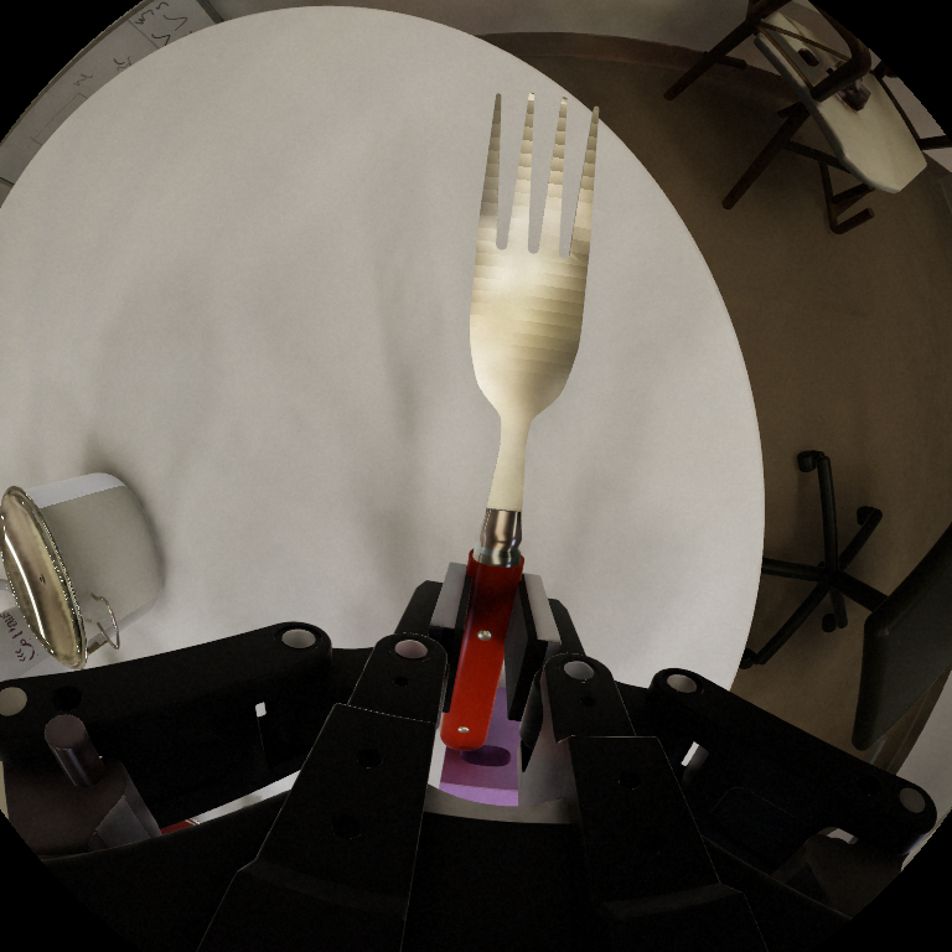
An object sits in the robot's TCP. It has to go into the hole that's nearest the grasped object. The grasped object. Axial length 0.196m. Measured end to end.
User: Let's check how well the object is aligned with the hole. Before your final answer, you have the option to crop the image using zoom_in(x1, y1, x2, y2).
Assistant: zoom_in(370, 600, 570, 800)
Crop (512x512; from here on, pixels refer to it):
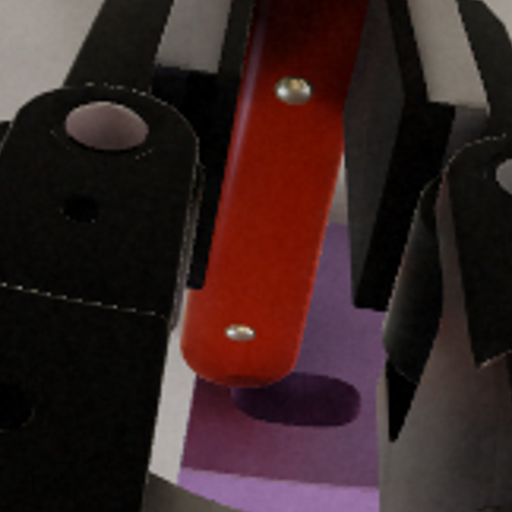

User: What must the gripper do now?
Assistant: Tilt the object's tail end 11° to the far side, pivoting on its leading end. Move the object 9.9 mm right and 2.1 mm to the near side. Then guide it straight in.

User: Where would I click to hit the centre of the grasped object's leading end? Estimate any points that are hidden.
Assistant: [234, 375]

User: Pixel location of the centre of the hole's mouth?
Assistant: [297, 398]

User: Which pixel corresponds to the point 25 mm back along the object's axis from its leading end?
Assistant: [249, 286]

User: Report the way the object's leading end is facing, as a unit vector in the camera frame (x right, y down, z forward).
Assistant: [-0.10, 0.93, 0.35]

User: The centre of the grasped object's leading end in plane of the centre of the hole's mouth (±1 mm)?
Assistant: Yes

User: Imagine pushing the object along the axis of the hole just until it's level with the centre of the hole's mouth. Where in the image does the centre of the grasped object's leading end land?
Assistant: [234, 377]
